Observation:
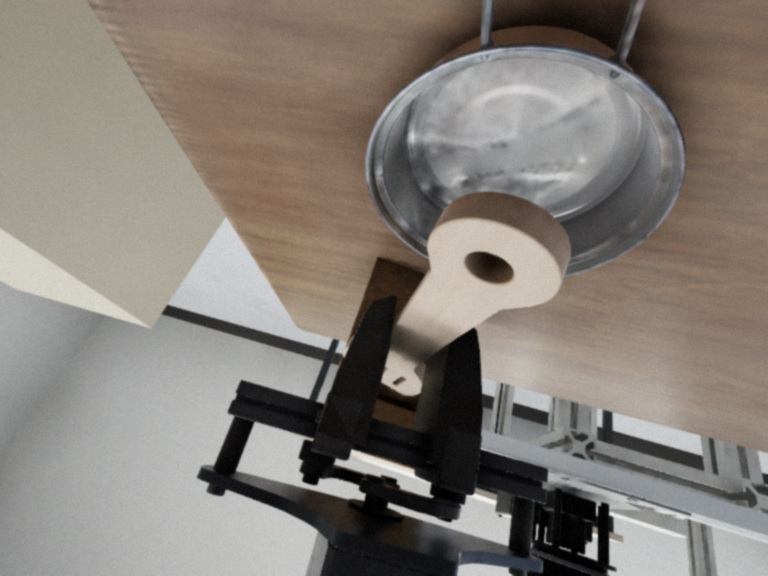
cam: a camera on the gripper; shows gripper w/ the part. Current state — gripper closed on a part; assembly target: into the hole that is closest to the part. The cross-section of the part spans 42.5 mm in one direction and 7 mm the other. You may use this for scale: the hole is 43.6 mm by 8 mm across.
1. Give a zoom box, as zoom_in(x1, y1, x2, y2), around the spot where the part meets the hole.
zoom_in(250, 180, 530, 460)
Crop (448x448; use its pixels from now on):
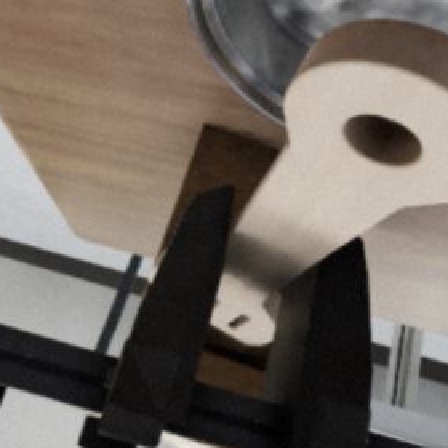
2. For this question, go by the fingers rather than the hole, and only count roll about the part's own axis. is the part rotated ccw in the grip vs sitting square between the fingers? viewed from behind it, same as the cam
no
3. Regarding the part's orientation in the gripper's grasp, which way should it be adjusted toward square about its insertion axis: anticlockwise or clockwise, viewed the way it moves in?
Anticlockwise
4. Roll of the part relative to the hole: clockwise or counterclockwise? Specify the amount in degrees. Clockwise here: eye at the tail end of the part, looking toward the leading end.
11° clockwise
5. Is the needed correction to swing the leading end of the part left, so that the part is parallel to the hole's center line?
Yes
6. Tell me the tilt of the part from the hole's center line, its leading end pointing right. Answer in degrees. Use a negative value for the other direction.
2
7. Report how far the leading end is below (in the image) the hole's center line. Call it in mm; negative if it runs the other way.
-10.8
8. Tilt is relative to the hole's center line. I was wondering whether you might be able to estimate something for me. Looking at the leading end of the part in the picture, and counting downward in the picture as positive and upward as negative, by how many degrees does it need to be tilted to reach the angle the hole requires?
+4°
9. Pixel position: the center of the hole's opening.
(221, 344)
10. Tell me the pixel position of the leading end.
(203, 308)
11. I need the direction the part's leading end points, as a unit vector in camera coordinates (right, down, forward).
[-0.17, 0.37, 0.91]
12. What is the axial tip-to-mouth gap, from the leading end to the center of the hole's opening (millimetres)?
5.0
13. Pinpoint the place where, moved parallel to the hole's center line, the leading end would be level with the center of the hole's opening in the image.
(201, 311)
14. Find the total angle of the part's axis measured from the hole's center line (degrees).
4
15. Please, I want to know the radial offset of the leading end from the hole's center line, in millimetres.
12.9
